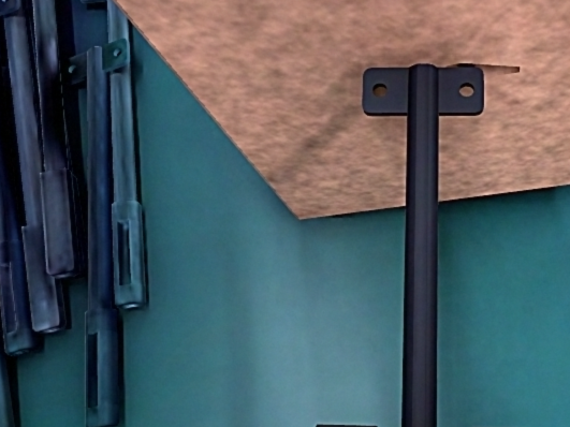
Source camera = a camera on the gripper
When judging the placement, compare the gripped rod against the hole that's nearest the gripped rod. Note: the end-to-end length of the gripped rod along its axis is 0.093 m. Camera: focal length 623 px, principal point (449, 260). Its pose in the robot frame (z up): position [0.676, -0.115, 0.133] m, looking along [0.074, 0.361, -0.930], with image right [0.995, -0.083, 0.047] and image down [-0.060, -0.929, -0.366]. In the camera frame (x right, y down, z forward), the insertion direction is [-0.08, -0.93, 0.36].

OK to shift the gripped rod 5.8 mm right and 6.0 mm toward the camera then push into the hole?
Not yet. That move goes the wrong way. Tilt the gripped rod's rear end 5° right and 9° toward the camera, pivoting on its leading end. Move the gripped rod 5.8 mm right and 6.0 mm away from the camera. Then guide it straight in.

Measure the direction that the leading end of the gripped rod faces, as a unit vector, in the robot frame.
[0.08, 0.98, 0.16]

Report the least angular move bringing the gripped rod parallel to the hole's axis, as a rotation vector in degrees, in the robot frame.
[-9, 0, 4]

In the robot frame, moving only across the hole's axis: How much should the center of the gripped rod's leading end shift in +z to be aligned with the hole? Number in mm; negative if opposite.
-5.4

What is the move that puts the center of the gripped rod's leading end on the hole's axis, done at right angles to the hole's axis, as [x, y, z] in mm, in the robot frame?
[6.3, 0.0, -5.4]

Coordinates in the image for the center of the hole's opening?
(460, 72)

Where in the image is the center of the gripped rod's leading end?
(423, 68)

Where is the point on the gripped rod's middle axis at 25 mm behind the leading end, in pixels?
(421, 228)

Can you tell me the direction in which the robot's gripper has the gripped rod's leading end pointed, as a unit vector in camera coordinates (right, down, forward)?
[0.00, -0.98, 0.21]

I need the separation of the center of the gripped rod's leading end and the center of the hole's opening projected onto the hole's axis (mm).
3.2

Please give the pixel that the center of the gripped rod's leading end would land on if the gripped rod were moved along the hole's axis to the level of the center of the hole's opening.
(421, 50)

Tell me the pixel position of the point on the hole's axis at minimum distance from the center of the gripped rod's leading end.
(462, 88)
